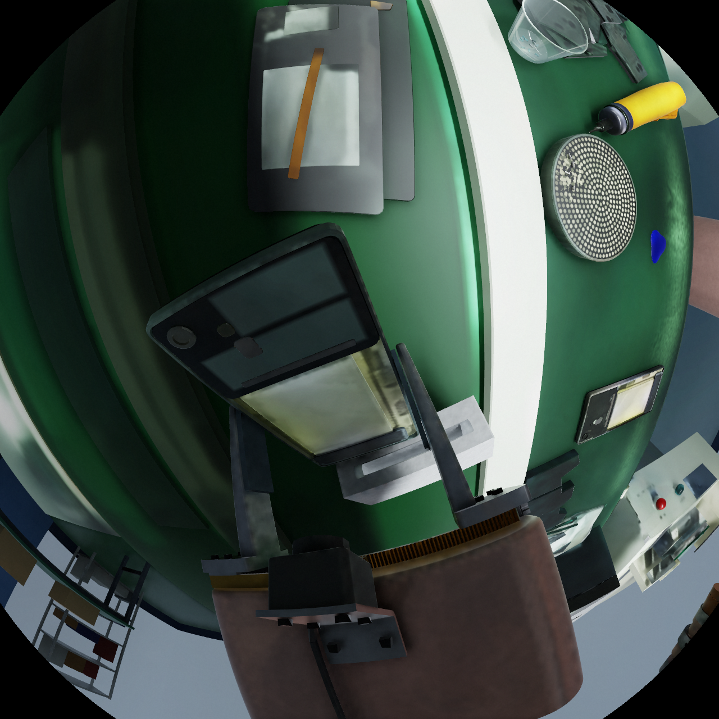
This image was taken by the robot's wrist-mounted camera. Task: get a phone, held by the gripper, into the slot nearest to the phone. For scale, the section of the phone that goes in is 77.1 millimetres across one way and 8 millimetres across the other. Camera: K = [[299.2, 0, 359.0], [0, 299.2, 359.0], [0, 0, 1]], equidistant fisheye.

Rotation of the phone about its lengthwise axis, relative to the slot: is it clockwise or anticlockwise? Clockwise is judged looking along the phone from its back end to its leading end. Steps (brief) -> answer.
Across its leading end, its midline runs from [322, 462] to [417, 431]
Matched to the slot, that would run from [322, 463] to [416, 430]
So it's rolled about 2° clockwise
Answer: Clockwise
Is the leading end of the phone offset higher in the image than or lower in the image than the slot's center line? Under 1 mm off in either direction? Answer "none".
Higher
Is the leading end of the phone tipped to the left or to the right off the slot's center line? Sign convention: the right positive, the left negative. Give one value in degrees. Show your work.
Leading end at [368, 448]
50 mm back along its center line: [345, 422]
If it were straight, that would be at [338, 426]
The difference has a component of 6.6 px to the right
At about 1.56 px/mm, that's 6.6 / 1.56 = 4.2 mm
Its back end leans asin(4.2 / 50) = 5° that way, so its leading end points to the left
Answer: -5
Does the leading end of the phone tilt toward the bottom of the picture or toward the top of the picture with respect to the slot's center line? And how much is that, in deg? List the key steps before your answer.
Leading end at [368, 448]
50 mm back along its center line: [345, 422]
If it were straight, that would be at [338, 426]
The difference has a component of 2.8 px toward the top of the picture
At about 1.58 px/mm, that's 2.8 / 1.58 = 1.8 mm
Its back end leans asin(1.8 / 50) = 2° that way, so its leading end points toward the bottom of the picture
Answer: 2 degrees down
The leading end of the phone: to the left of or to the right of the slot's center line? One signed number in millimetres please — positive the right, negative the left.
-31.0
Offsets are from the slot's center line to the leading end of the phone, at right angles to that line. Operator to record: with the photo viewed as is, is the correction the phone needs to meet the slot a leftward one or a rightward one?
Rightward
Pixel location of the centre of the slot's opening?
[412, 450]
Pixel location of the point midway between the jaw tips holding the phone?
[317, 386]
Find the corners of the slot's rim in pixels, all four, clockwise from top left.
[361, 464], [460, 423], [465, 433], [364, 475]
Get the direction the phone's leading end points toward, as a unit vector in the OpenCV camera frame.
[0.30, 0.56, 0.78]
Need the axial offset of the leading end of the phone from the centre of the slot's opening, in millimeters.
3.8
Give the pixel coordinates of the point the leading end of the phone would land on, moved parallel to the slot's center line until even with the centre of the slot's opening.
[370, 449]
